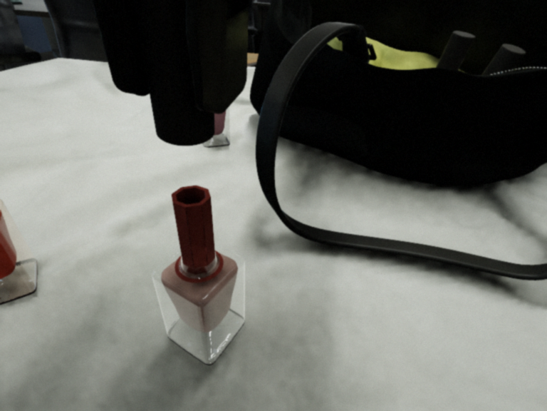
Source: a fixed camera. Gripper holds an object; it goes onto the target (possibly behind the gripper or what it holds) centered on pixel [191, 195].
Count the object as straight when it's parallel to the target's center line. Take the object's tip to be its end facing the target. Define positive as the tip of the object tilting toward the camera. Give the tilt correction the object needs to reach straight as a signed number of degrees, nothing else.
7
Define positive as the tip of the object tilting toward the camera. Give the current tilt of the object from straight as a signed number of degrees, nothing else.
-7
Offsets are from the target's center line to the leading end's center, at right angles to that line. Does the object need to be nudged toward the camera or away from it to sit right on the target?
Toward it
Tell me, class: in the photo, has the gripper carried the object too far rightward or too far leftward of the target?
It has carried it too far rightward.
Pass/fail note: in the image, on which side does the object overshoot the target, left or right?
Right
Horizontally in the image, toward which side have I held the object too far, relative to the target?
The right.
